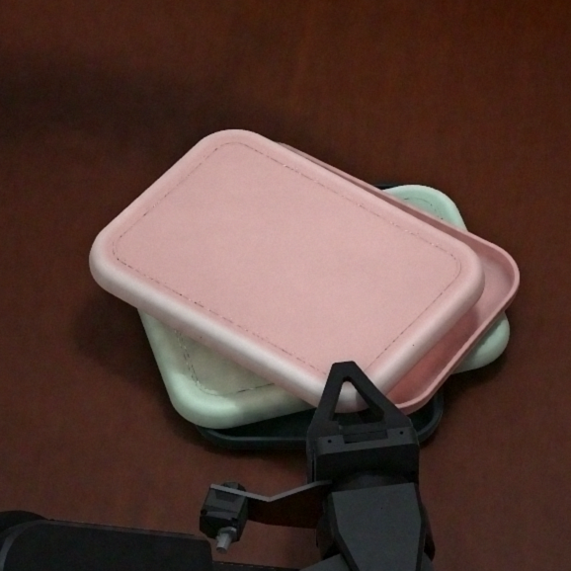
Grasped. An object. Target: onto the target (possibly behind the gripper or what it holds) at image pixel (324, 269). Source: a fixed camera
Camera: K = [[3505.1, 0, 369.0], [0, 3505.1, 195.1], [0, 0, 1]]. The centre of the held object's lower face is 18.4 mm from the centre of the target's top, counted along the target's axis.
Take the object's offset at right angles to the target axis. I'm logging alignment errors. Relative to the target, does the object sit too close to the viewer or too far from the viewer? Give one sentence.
It sits too close to the viewer.
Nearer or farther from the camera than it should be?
nearer
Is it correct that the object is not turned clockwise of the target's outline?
No
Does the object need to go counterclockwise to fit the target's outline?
Yes
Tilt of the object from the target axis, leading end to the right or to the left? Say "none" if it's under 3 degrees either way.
none
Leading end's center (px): [286, 271]
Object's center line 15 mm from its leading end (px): [286, 256]
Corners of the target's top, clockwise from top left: [251, 126], [539, 265], [402, 425], [107, 274]
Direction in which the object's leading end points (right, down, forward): [0.00, 0.69, 0.72]
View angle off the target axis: 43 degrees
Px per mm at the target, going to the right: 1.5
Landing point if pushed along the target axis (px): [287, 290]
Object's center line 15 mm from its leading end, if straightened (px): [286, 256]
